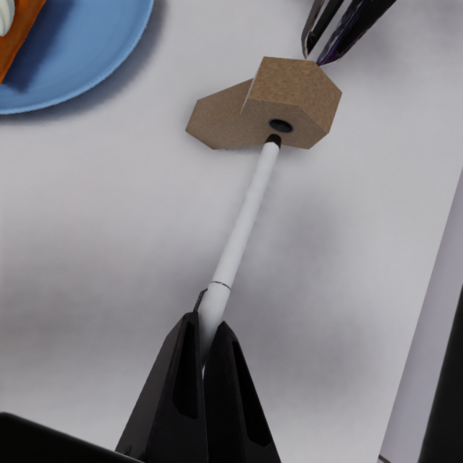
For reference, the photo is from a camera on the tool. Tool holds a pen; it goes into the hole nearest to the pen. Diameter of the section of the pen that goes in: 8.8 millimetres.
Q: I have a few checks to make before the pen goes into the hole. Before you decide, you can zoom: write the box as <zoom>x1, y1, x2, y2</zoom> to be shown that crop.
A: <zoom>220, 80, 320, 180</zoom>
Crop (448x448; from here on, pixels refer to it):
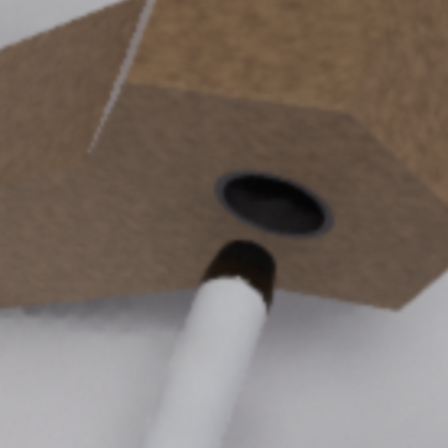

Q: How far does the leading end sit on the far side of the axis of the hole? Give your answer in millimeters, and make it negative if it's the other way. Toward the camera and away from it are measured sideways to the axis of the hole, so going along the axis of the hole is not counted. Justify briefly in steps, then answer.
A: Leading end at (250, 251), hole at (273, 205)
Gap along the axis ≈ 5.0 mm
Pushed straight in, it lands at (264, 214)
Its miss has a component of 12.1 px away from the camera
Scale that way ≈ 3.88 px/mm
Offset = 12.1 / 3.88 = 3.1 mm
=> 3.1

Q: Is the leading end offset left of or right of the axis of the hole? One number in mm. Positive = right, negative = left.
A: -0.7

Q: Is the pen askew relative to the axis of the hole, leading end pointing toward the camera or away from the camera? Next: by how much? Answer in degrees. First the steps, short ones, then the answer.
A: If it were straight, the pen would be seen about 65° from end-on
It's seen about 46° from end-on
Its tail end leans 65 - 46 = 19° toward the camera, so its leading end points away from the camera
=> 19 degrees away
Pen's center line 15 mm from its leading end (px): (217, 341)
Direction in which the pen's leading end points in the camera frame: [0.31, -0.82, 0.48]
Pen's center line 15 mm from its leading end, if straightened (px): (210, 363)
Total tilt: 19 degrees
